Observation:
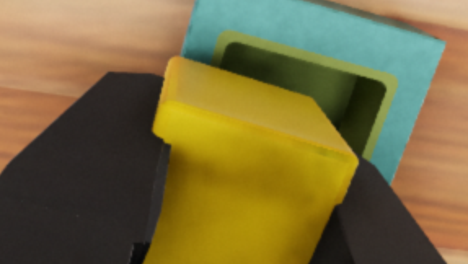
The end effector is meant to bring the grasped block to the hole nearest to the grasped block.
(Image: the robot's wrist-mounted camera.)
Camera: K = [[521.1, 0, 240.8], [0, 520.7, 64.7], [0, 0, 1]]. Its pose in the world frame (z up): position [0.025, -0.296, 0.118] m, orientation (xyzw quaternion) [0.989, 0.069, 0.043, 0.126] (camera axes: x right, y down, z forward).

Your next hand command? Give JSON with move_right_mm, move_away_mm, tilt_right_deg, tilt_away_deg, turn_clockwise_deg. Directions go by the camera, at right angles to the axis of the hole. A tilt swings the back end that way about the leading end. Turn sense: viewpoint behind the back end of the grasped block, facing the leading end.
{"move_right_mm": 12.4, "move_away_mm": 3.1, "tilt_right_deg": -1, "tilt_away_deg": 1, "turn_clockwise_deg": -3}

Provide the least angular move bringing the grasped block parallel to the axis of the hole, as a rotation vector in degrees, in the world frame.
[2, -1, 0]

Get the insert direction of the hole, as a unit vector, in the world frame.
[0.00, 0.00, -1.00]

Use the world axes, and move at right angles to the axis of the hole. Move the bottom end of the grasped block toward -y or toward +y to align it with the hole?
+y
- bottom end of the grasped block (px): [220, 146]
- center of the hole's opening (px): [284, 140]
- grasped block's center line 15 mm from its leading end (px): [225, 180]
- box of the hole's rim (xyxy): [182, 39, 389, 230]
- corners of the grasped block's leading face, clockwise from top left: [171, 52], [316, 97], [265, 230], [126, 193]
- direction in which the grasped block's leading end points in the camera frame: [-0.09, -0.23, 0.97]
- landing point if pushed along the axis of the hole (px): [220, 139]
